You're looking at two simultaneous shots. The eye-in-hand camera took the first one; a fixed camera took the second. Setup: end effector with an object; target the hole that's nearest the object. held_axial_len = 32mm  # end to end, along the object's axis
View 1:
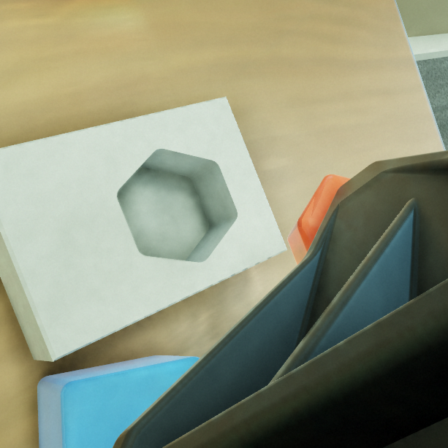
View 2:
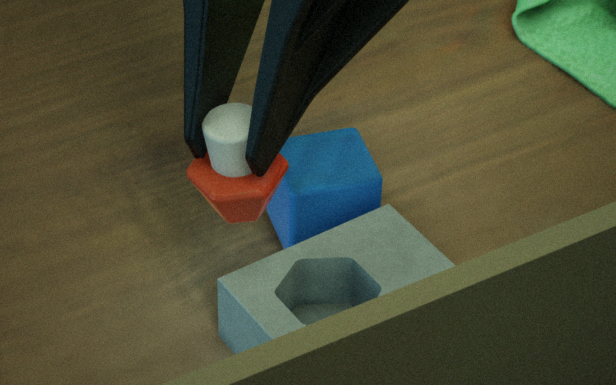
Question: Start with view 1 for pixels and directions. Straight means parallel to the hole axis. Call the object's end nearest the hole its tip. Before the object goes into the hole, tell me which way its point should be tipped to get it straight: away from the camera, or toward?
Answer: Away

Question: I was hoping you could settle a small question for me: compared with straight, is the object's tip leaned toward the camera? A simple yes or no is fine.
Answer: Yes

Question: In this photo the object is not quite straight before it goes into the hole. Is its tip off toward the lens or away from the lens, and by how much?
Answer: Toward the lens, 4.1°

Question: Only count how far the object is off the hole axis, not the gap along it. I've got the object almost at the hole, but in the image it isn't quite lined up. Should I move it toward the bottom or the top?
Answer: top

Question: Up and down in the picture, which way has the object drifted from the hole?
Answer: Down

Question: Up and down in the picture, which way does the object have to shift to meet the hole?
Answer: Up

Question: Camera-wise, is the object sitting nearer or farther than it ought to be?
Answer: farther

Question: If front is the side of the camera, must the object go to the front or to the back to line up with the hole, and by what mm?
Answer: To the front, 17.6 mm.

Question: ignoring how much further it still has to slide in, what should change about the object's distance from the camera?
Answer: make it closer
